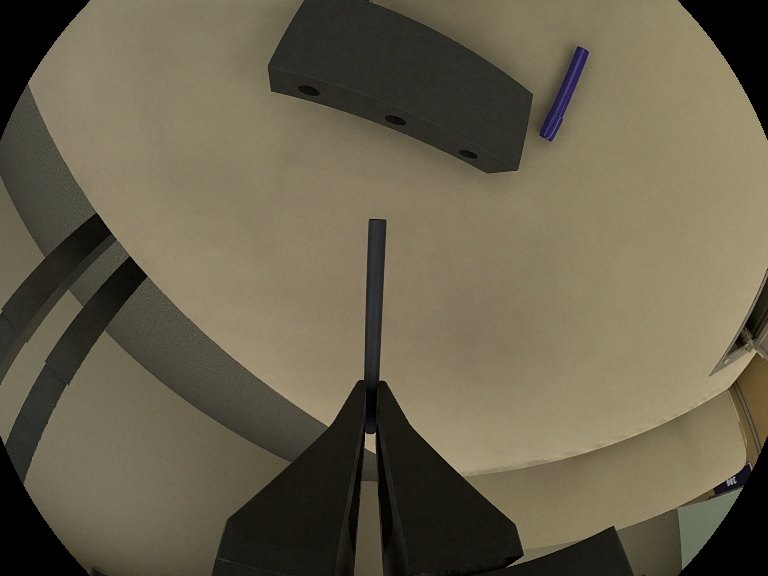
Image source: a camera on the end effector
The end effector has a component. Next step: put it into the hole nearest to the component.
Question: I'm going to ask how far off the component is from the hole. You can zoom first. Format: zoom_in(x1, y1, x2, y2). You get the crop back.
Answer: zoom_in(260, 90, 560, 390)
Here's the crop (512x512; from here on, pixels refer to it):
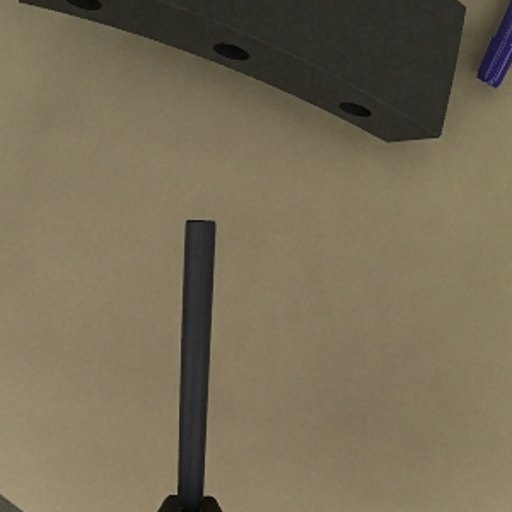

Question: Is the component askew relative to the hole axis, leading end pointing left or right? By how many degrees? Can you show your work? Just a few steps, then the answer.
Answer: Leading end at (200, 220)
50 mm back along its center line: (191, 468)
If it were straight, that would be at (131, 468)
The difference has a component of 59.2 px right
At about 4.89 px/mm, that's 59.2 / 4.89 = 12.1 mm
Its rear end leans asin(12.1 / 50) = 14° that way, so its leading end points left
Answer: left, 14 deg

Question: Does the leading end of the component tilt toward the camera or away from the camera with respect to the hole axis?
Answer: toward

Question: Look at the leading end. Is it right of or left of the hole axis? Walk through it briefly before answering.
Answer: Leading end at (200, 220), hole at (231, 52)
Gap along the axis ≈ 32.6 mm
Pushed straight in, it lands at (251, 58)
Its miss has a component of 21.0 px right
Scale that way ≈ 5.41 px/mm
Offset = 21.0 / 5.41 = 3.9 mm
Answer: right

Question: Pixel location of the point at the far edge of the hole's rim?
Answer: (229, 58)

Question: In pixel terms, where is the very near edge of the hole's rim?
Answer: (232, 45)

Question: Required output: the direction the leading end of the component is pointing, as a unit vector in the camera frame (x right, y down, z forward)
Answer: [0.05, -0.96, -0.26]

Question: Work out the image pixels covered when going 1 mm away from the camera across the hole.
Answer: 2.0
